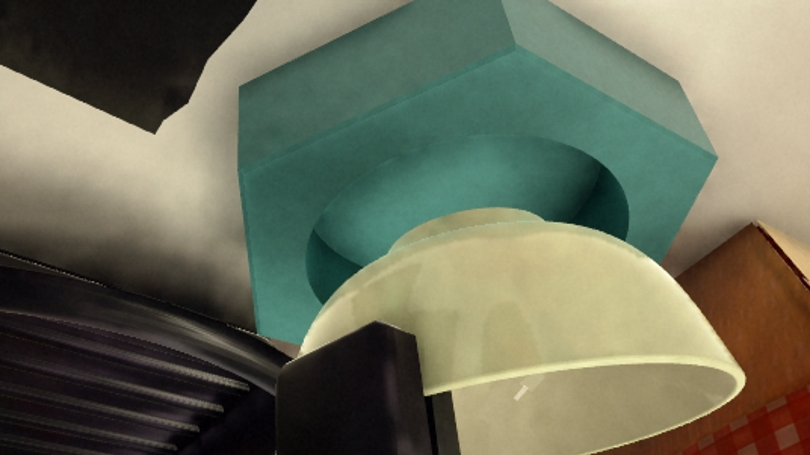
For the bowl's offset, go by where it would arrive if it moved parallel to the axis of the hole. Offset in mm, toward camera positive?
23 mm

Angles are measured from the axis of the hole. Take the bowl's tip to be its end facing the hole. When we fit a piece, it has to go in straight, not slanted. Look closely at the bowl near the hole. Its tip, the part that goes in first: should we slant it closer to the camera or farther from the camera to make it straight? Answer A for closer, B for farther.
B
